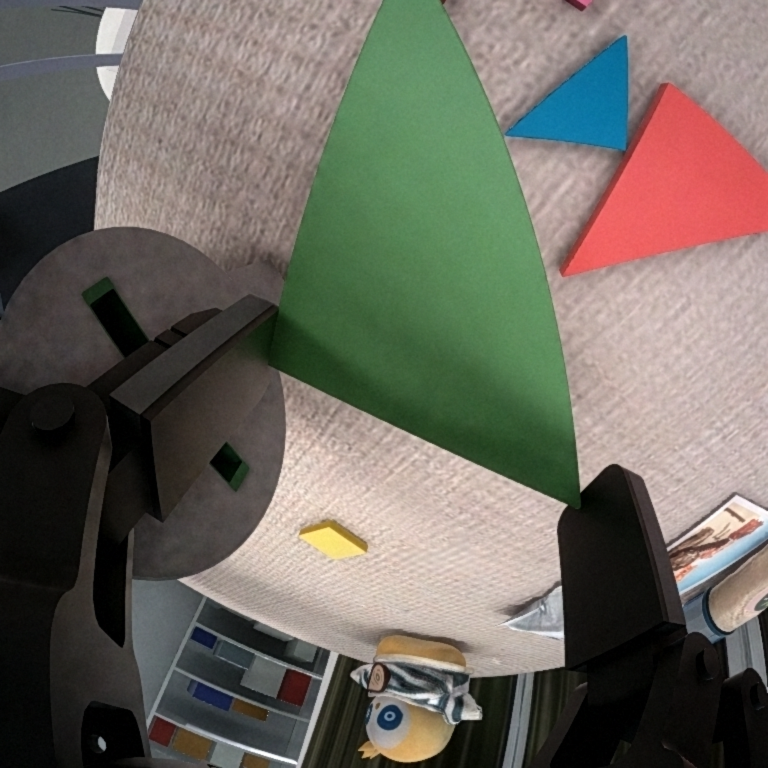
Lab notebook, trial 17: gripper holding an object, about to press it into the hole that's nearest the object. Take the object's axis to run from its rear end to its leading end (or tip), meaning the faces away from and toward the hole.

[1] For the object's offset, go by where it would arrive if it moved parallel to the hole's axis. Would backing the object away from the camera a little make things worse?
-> Yes
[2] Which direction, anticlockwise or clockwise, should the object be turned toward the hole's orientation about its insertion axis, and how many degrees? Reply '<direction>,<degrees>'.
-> anticlockwise,2
